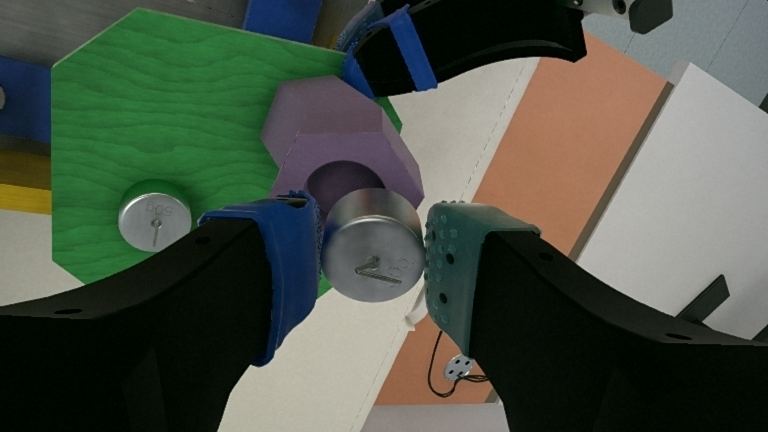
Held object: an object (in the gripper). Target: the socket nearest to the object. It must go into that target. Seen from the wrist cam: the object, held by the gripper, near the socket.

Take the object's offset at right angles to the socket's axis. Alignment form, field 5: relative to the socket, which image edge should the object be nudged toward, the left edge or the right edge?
Left edge
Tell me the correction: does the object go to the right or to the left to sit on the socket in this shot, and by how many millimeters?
To the left, 8.4 millimeters
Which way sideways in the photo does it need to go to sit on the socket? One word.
left
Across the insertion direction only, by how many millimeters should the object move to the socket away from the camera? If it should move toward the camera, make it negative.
+2.7 mm
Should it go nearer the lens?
No
